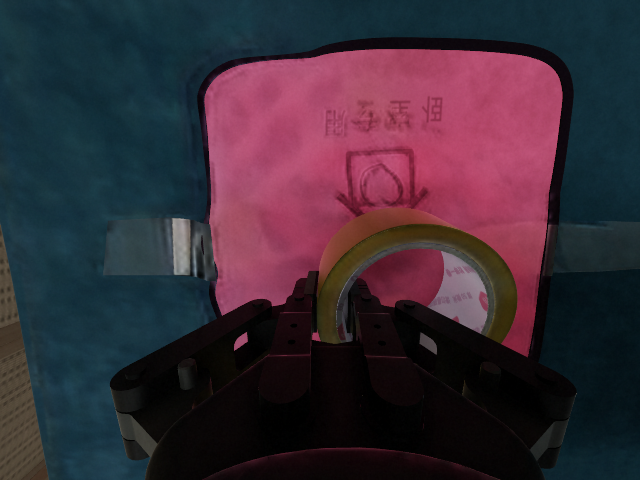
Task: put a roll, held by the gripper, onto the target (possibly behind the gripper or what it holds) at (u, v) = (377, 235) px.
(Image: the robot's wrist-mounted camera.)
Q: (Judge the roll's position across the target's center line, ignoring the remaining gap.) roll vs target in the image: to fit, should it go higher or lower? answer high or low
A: high
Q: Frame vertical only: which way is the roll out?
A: Toward the bottom
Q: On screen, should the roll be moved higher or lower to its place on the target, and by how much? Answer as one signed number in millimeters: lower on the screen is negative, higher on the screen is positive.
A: +24 mm
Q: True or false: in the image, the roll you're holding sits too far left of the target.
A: False
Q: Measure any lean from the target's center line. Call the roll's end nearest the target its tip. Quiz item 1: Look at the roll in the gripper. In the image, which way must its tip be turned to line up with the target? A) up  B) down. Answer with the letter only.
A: B
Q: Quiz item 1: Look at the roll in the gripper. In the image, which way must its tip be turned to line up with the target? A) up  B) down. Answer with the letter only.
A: B
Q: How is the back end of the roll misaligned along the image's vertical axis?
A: Tilted down
